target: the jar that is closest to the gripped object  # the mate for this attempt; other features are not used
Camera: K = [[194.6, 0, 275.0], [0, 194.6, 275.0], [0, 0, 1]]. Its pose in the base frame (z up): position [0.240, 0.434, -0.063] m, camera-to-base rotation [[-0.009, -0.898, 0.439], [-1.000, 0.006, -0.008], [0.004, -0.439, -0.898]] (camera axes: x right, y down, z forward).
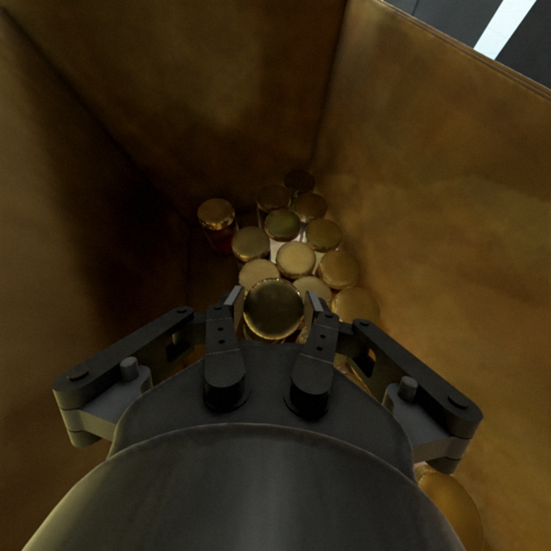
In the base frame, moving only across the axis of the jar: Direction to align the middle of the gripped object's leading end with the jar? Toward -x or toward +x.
-x
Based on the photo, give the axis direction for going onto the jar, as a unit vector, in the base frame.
[0.00, 0.00, -1.00]
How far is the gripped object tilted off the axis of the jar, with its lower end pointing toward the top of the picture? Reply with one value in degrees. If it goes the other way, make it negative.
+24
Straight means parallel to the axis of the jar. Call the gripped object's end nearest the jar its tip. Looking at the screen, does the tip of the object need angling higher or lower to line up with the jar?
Lower
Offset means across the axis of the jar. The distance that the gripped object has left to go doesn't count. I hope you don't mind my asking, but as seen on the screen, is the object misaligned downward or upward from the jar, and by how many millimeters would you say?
Upward, 3.0 mm
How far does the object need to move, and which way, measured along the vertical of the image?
3.0 mm toward the bottom
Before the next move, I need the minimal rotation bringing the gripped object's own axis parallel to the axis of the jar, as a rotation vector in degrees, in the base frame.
[1, 24, 0]
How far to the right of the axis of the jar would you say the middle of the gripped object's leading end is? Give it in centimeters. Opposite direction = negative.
+0.96
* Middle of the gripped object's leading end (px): (273, 307)
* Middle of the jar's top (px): (264, 322)
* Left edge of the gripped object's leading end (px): (244, 307)
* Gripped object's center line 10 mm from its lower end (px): (273, 308)
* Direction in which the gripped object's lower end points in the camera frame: [0.00, 0.04, 1.00]
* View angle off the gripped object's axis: 7 degrees
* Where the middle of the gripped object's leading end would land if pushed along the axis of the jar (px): (273, 319)
